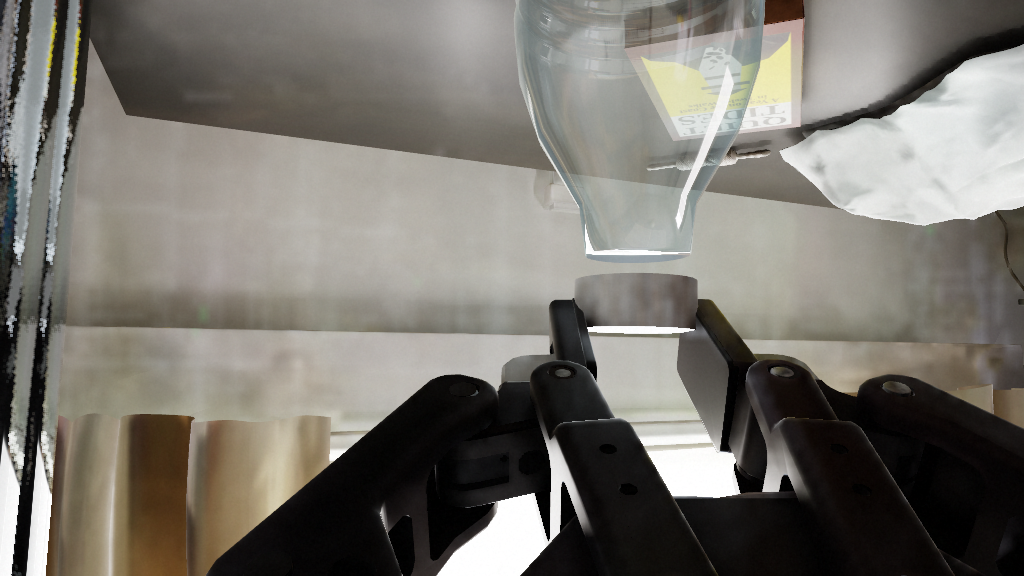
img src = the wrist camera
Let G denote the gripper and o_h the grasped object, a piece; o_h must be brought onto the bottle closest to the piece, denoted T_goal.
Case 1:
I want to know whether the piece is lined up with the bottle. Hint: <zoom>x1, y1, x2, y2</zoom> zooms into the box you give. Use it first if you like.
<zoom>540, 160, 740, 360</zoom>
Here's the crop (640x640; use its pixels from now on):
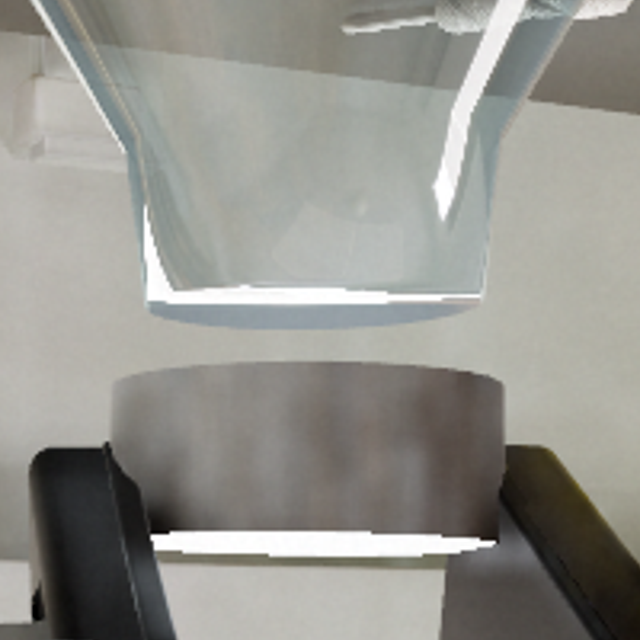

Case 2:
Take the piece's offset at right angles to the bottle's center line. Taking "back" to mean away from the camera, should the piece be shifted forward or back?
forward

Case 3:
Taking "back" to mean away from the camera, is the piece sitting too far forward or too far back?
too far back

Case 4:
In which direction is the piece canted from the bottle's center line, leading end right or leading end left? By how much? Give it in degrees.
right, 1°

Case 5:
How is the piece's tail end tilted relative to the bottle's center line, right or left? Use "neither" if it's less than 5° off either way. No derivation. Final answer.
neither

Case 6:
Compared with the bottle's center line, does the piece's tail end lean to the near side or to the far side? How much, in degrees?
0°
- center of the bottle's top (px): [312, 305]
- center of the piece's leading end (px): [304, 388]
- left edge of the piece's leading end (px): [110, 388]
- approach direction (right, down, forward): [0.01, -0.99, 0.11]
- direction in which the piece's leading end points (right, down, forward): [0.02, -0.99, 0.12]
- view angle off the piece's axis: 83°
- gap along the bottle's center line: 5.8 mm
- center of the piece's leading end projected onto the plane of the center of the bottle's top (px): [302, 313]
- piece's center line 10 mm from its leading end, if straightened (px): [305, 518]
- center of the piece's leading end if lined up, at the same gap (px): [313, 381]
